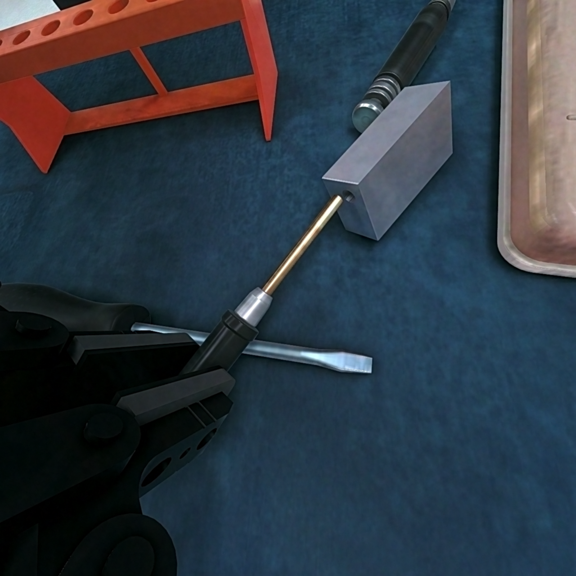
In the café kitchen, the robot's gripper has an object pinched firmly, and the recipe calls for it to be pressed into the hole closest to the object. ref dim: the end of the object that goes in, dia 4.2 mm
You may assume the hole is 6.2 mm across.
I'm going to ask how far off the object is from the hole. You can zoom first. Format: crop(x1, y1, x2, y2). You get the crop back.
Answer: crop(280, 160, 380, 260)
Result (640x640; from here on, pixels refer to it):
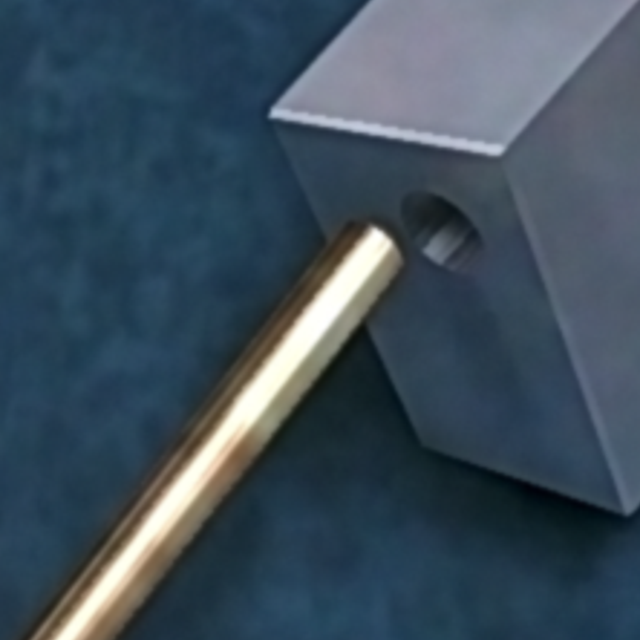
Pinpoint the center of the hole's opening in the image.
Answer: (442, 233)
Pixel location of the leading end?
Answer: (382, 234)
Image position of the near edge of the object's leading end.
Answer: (394, 220)
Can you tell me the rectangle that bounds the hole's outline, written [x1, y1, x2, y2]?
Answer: [400, 190, 486, 274]
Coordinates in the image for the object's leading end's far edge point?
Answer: (371, 248)
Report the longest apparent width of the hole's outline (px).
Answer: 106 px
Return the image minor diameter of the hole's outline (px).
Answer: 56 px
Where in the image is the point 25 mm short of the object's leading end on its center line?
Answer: (119, 574)
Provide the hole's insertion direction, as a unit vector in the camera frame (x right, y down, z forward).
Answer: [0.66, -0.75, 0.11]
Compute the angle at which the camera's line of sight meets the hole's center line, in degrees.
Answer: 61°
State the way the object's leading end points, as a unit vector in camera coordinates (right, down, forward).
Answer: [0.61, -0.79, 0.09]
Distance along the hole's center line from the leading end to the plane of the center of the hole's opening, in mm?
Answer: 4 mm
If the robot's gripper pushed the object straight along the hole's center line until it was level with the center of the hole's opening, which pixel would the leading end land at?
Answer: (425, 186)
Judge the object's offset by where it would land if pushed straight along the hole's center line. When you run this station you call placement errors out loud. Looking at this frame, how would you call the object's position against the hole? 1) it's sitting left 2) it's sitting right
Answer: 1
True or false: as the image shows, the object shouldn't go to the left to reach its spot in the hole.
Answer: True
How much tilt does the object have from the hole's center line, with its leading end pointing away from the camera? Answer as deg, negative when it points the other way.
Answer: -1
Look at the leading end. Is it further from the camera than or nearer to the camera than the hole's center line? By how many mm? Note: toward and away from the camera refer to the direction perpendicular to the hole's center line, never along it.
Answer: nearer, 2 mm
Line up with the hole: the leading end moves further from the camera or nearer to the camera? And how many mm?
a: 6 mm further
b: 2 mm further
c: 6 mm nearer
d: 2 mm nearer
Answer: b
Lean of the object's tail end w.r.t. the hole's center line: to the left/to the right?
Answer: right
